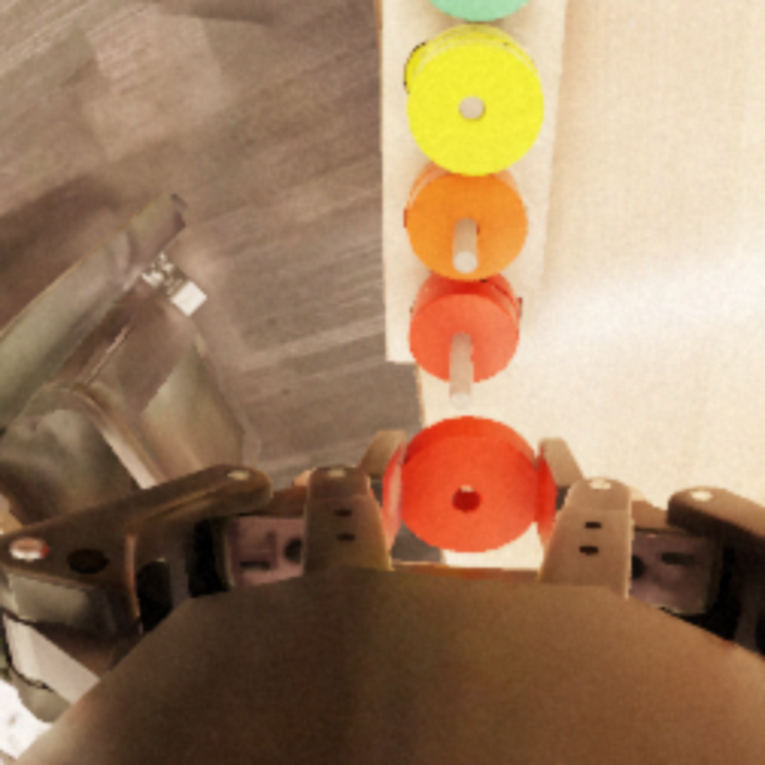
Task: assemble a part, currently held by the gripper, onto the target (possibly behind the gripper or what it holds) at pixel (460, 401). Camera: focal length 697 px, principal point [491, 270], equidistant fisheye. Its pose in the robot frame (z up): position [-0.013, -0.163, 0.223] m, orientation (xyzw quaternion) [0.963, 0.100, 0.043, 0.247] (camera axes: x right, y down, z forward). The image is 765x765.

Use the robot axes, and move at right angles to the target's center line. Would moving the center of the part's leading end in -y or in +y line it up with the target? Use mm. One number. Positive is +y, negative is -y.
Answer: -0.9
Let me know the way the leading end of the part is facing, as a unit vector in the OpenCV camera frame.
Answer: [-0.01, -0.29, 0.96]
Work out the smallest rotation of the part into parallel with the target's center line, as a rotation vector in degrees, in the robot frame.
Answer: [11, 4, 0]
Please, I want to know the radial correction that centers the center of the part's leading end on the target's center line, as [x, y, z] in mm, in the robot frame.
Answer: [-2.1, -0.9, 0.0]
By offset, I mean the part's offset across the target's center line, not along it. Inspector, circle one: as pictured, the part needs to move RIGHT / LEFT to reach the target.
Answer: Left
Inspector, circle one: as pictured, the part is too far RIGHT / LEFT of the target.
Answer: Right
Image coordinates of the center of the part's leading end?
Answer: [469, 475]
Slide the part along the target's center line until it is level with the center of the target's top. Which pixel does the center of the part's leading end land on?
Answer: [468, 400]
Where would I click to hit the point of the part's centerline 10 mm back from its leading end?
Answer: [468, 498]
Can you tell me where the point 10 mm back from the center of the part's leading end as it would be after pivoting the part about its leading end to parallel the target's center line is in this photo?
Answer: [469, 504]
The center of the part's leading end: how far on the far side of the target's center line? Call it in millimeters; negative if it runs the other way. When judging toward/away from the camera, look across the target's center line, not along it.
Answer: -0.5
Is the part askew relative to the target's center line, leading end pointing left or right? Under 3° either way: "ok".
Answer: ok
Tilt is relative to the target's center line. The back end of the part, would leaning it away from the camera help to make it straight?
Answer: Yes
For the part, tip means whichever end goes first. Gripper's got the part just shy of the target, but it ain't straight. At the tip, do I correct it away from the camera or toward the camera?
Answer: Toward
